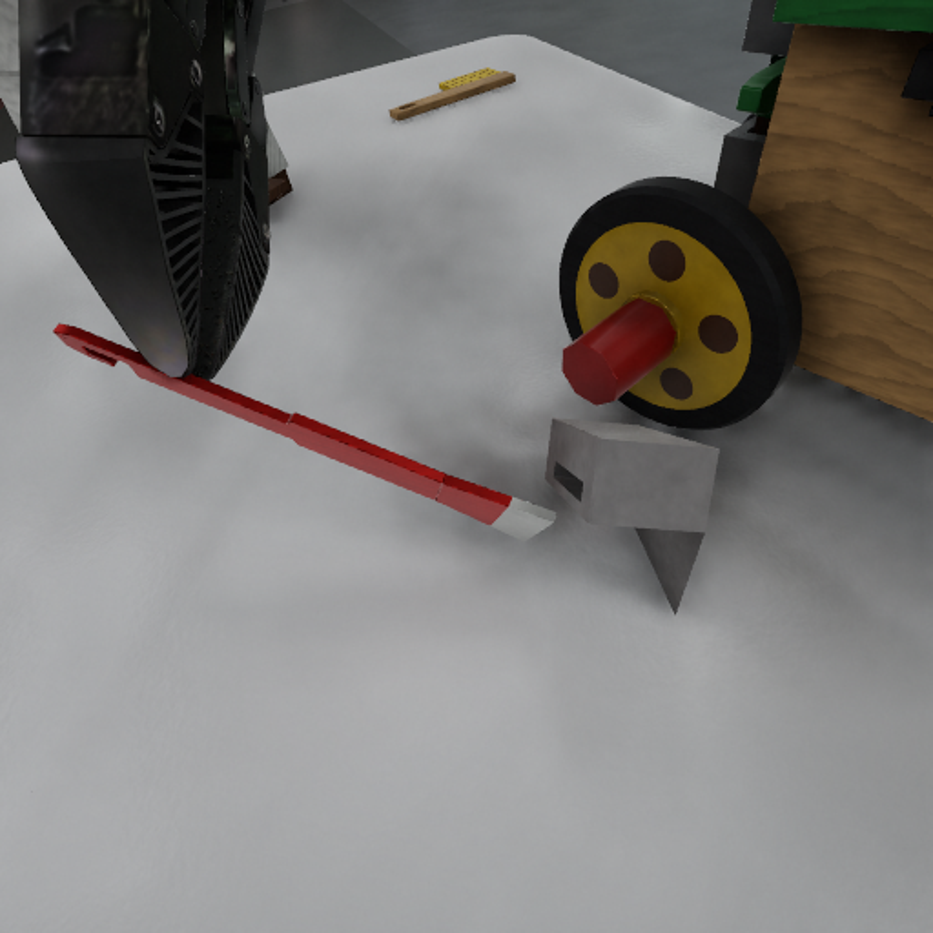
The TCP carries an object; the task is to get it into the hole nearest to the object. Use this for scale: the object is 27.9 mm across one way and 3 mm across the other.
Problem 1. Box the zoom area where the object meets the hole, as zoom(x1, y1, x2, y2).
zoom(130, 230, 620, 720)
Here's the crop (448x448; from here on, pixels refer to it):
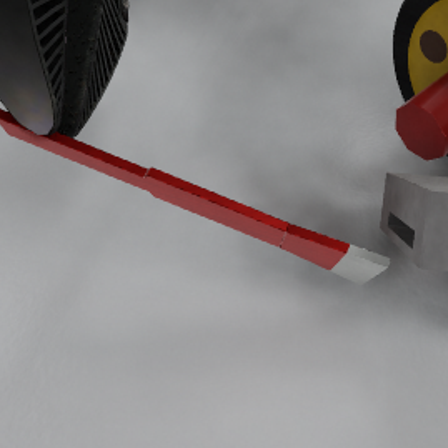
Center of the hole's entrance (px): (399, 228)
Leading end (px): (375, 273)
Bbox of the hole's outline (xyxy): [387, 211, 415, 249]
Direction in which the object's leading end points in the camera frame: [0.92, 0.38, 0.04]
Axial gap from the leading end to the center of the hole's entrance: 3 mm
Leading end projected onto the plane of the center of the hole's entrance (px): (384, 273)

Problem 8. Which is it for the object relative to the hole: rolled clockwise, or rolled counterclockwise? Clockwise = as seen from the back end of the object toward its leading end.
Counterclockwise

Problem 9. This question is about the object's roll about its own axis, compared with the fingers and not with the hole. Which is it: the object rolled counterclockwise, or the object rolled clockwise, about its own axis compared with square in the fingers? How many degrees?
Counterclockwise, 22.6°

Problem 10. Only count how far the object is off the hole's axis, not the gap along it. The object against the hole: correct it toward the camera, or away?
toward the camera

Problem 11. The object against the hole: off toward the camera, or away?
away

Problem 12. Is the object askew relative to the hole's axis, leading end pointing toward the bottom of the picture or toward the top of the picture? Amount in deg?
Down, 17.7°

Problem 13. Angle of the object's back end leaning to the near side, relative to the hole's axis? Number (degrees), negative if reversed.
-0.8
